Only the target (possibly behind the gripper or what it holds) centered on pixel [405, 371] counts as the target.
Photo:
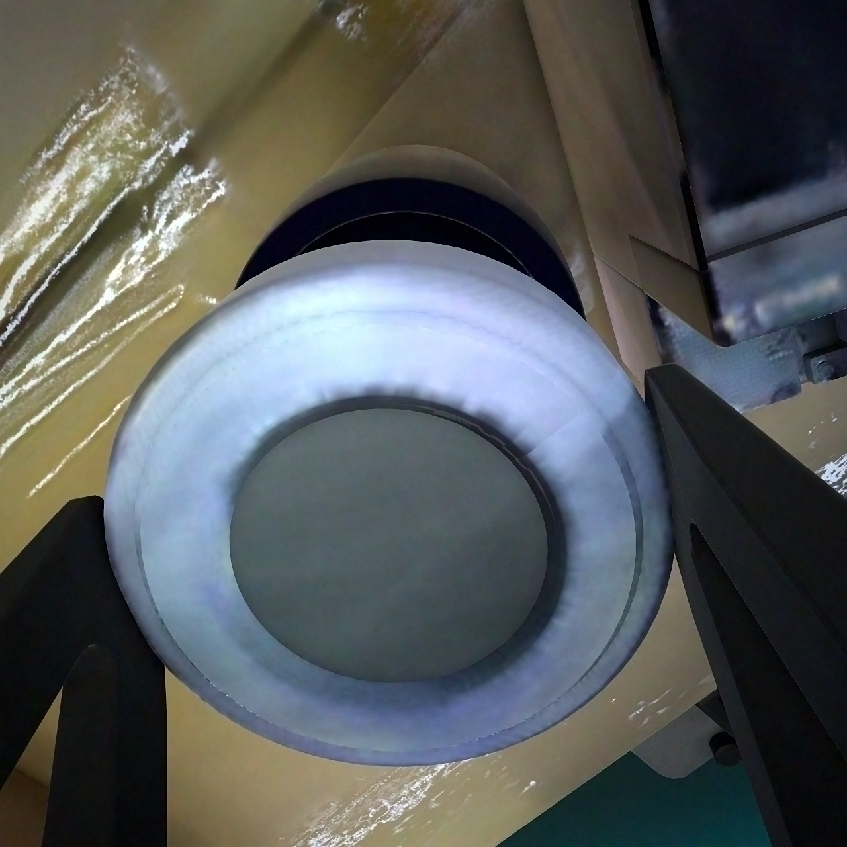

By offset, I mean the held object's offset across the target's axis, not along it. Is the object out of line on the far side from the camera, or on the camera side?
On the camera side, 4.4 mm.
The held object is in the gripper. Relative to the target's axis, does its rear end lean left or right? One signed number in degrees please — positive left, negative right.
+0.6
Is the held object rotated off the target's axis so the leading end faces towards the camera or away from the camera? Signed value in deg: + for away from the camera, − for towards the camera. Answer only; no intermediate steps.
-1.3
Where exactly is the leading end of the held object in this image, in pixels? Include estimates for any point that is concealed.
(395, 492)
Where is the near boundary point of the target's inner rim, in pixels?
(421, 212)
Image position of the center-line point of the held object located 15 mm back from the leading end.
(387, 560)
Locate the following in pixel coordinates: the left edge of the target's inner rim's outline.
(251, 354)
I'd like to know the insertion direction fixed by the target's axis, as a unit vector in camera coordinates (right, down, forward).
[0.01, -0.36, 0.93]
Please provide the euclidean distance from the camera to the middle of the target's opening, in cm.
15.2 cm
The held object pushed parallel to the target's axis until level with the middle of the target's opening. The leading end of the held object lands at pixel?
(409, 350)
